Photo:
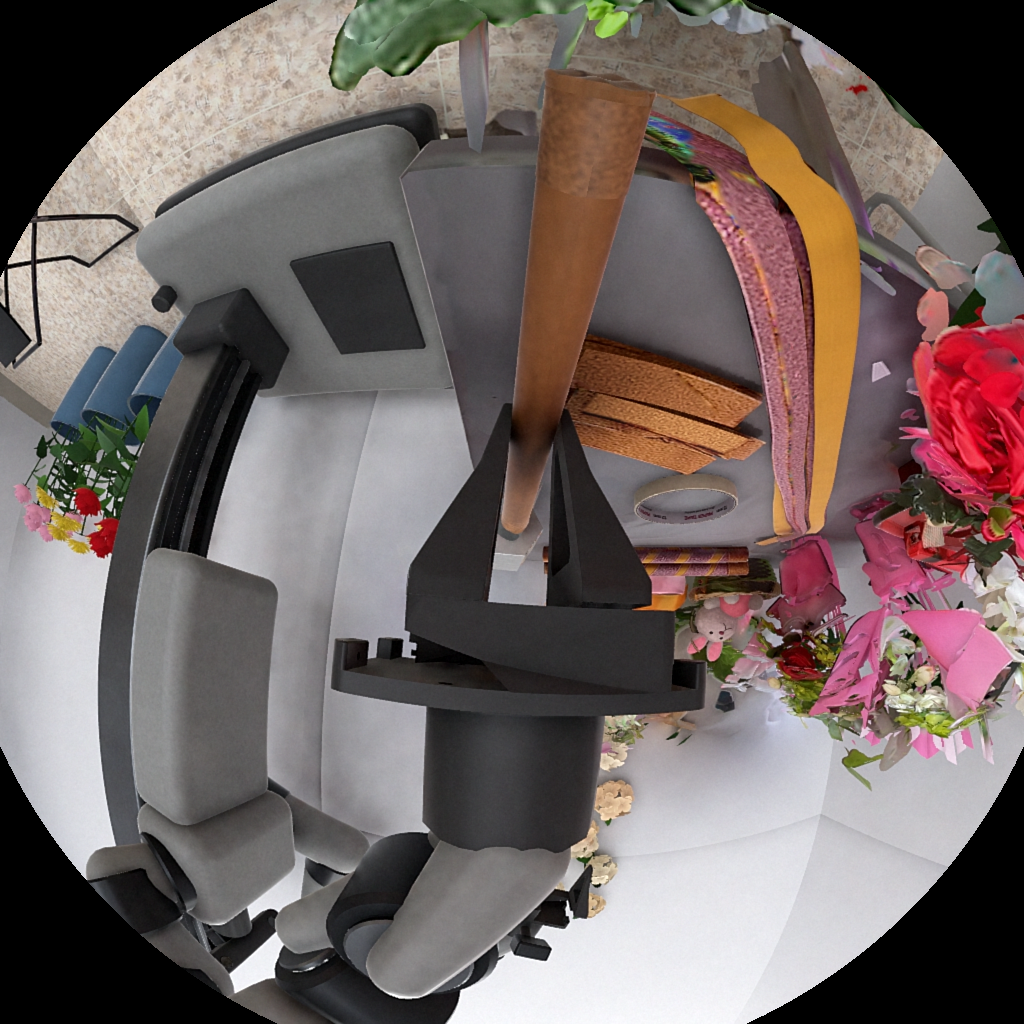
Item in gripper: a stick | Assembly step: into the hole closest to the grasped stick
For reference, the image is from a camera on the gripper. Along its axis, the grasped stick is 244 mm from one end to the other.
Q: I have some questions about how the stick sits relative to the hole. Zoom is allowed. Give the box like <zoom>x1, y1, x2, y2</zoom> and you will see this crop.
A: <zoom>460, 470, 560, 570</zoom>
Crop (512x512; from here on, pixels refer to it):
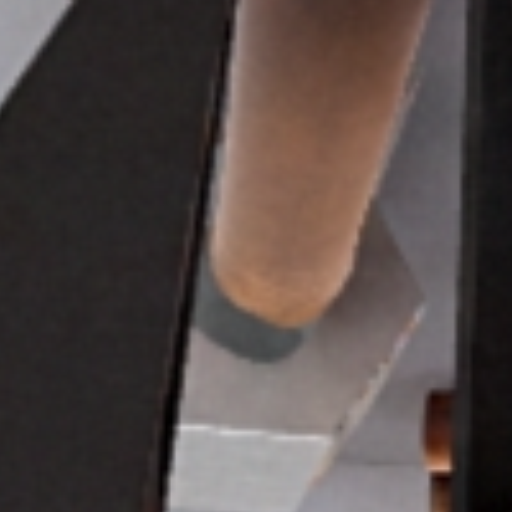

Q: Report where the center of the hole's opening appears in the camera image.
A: (255, 286)

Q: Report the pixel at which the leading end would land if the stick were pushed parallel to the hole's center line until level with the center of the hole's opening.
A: (280, 262)

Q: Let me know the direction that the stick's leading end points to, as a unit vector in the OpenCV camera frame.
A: [-0.05, 0.31, 0.95]

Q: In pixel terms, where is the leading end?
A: (281, 257)

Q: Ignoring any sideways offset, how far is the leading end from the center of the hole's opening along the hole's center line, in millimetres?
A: 2 mm

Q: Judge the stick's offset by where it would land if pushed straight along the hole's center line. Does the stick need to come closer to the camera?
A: Yes.

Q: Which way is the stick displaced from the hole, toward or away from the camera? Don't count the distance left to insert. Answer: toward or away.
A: away
